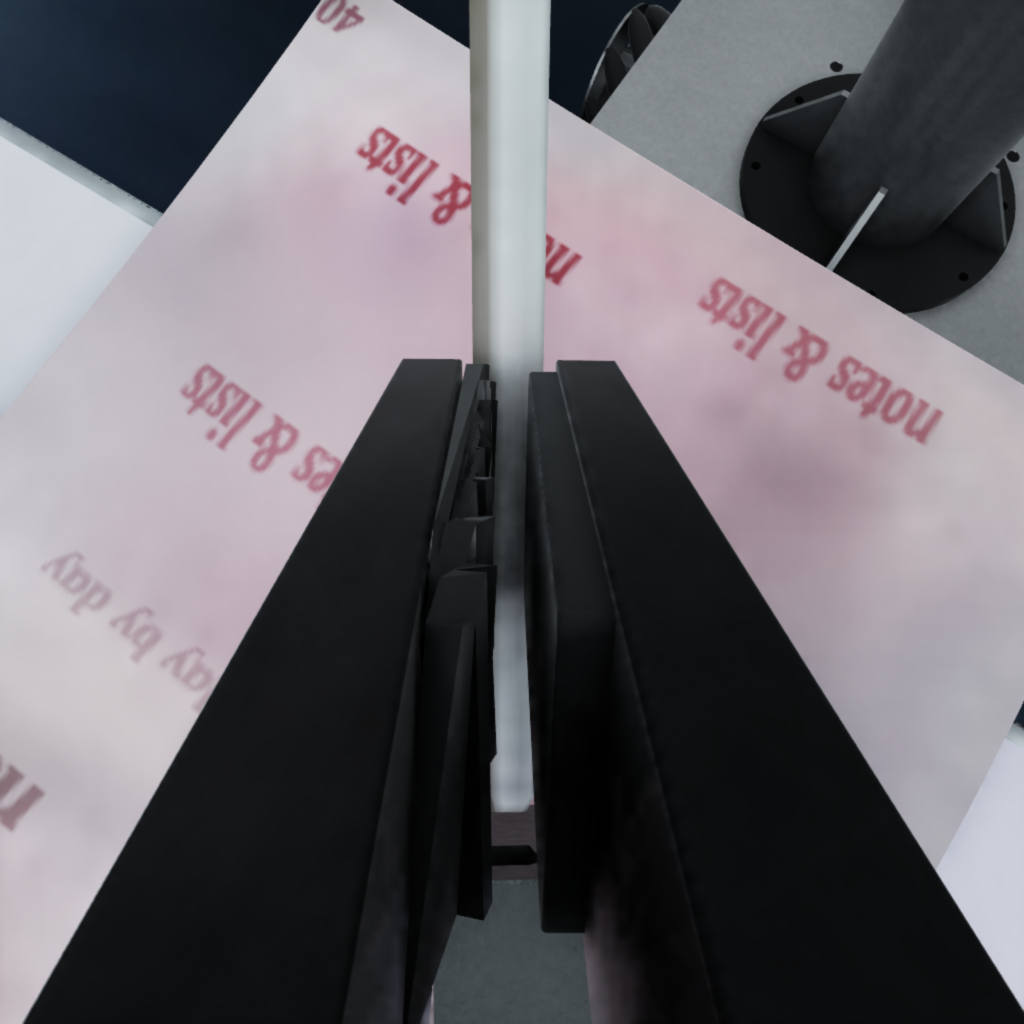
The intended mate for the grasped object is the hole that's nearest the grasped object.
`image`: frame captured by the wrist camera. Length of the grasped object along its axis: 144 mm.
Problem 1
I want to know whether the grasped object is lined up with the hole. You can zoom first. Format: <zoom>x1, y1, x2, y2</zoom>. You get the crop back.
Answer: <zoom>290, 550, 700, 960</zoom>
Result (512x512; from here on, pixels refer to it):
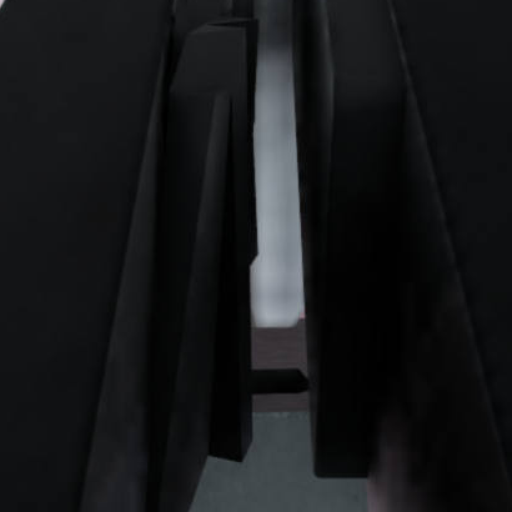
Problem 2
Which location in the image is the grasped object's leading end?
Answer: [269, 319]
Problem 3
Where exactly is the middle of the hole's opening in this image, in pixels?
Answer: [263, 381]
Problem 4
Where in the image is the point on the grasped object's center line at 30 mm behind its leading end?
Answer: [271, 29]
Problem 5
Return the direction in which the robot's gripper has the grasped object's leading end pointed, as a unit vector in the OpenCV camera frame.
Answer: [-0.01, 0.99, 0.11]
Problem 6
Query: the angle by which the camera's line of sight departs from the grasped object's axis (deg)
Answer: 61°
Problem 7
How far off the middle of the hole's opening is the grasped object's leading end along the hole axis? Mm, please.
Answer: 6.4 mm
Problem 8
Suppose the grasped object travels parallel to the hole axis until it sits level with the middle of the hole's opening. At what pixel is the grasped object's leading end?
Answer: [270, 380]
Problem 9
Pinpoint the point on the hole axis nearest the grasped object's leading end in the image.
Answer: [262, 320]
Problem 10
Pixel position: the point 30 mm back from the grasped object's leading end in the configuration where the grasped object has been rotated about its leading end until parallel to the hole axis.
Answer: [266, 26]
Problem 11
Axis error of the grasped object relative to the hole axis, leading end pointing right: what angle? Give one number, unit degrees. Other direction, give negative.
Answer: -1
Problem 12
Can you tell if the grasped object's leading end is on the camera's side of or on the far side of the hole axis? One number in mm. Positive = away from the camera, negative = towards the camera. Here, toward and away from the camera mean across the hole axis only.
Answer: 0.2
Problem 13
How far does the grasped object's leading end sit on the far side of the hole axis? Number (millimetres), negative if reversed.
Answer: 0.2
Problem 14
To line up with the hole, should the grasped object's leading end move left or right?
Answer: Left
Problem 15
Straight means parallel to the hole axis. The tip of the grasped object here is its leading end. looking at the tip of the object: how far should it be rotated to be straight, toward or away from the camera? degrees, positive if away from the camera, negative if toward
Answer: -3°
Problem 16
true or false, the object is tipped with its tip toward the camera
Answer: false
